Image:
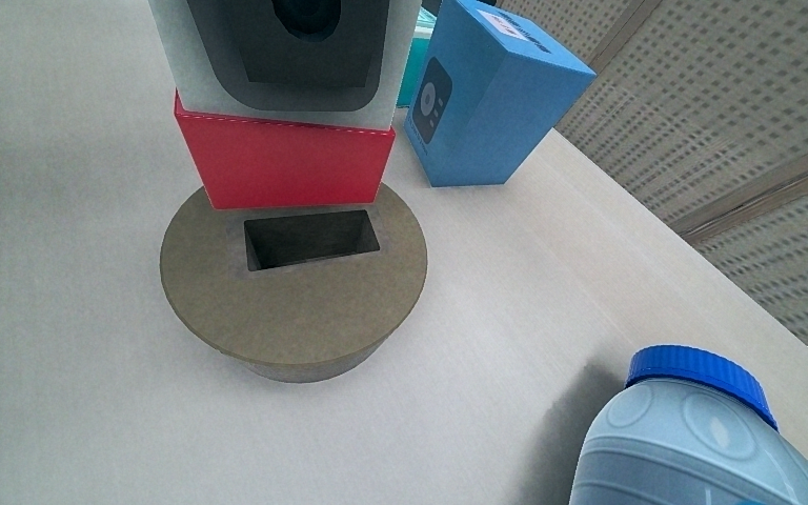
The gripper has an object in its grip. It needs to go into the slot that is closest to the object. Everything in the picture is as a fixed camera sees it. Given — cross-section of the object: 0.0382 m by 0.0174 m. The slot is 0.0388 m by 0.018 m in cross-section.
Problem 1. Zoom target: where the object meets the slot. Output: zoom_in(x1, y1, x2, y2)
zoom_in(200, 100, 460, 360)
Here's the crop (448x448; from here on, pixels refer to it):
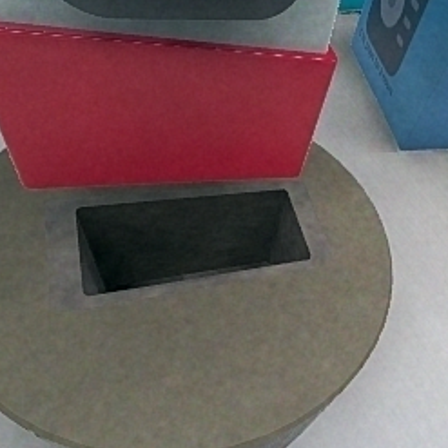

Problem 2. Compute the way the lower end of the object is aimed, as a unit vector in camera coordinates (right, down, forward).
[-0.32, 0.53, 0.78]

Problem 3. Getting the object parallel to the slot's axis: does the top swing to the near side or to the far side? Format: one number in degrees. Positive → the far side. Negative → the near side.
-1

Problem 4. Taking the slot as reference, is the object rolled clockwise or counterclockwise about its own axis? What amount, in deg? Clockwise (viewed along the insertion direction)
0 degrees

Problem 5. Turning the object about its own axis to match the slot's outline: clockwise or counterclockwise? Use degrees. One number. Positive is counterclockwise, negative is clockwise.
0

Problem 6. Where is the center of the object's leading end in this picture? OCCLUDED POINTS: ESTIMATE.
(171, 141)

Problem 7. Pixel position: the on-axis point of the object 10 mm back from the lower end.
(171, 87)

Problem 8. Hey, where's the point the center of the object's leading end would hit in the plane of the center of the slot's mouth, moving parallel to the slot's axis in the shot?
(176, 209)

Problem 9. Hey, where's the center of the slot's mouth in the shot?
(200, 234)

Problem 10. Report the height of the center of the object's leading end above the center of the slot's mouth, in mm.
17.1

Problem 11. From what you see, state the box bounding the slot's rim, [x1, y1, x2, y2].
[74, 188, 312, 297]

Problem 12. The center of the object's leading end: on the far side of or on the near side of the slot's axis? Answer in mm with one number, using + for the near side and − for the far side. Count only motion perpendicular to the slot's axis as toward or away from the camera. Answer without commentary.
-5.9

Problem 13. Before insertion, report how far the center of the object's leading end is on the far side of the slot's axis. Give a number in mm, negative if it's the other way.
5.9

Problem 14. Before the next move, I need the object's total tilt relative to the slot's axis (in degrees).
3
